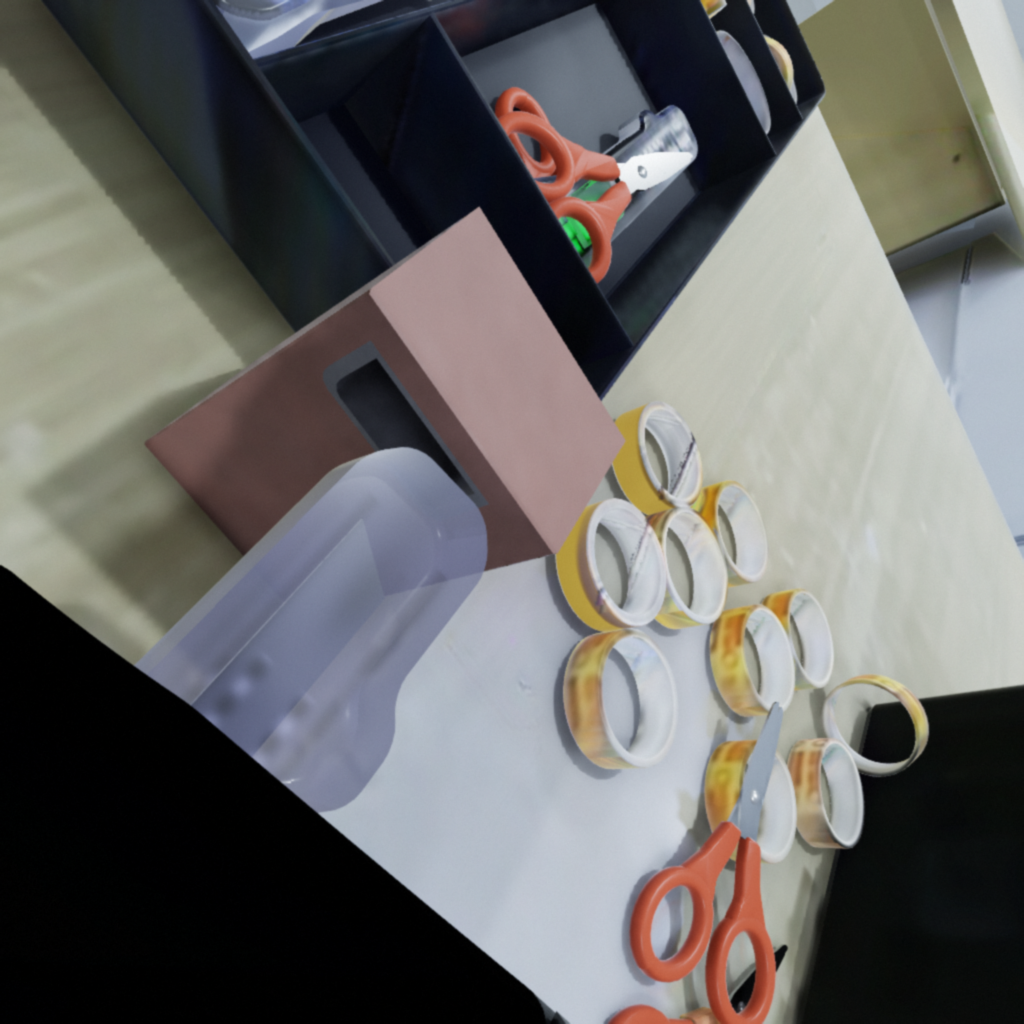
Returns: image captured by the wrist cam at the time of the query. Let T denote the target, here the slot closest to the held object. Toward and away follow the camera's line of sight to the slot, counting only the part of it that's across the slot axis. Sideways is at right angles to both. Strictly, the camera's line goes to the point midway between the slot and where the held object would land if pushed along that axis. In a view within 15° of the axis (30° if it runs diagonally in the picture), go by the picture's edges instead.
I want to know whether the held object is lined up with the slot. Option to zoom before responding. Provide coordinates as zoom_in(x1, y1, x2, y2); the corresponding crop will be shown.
zoom_in(180, 200, 800, 820)
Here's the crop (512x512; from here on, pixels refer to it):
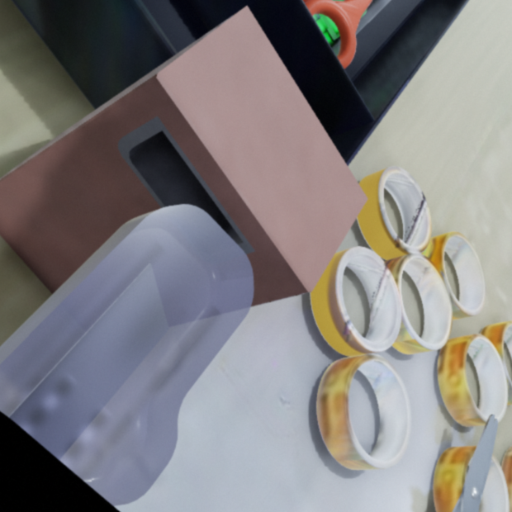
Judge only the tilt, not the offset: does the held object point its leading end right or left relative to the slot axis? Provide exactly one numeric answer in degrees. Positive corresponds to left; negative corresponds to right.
0
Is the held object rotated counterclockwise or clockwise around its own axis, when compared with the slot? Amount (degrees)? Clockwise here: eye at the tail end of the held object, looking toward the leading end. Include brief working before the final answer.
Across its leading end, its midline runs from [184, 204] to [241, 271]
Matched to the slot, that would run from [185, 204] to [240, 271]
So it's rolled about 1° counterclockwise
Answer: 1° counterclockwise
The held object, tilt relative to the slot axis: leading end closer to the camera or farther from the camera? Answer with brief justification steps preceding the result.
If it were straight, the held object would be seen about 49° from end-on
It's seen about 62° from end-on
Its tail end leans 62 - 49 = 13° farther from the camera, so its leading end points closer to the camera
Answer: closer
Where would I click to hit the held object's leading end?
[213, 239]
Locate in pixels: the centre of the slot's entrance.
[184, 197]
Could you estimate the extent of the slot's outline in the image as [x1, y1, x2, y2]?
[124, 130, 243, 256]
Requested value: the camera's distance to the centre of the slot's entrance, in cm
11.3 cm
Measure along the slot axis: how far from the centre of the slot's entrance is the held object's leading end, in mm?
6.6 mm
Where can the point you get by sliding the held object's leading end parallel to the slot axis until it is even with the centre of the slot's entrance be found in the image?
[232, 216]
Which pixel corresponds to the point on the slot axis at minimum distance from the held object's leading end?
[163, 219]
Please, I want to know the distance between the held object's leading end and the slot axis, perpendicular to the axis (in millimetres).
9.4
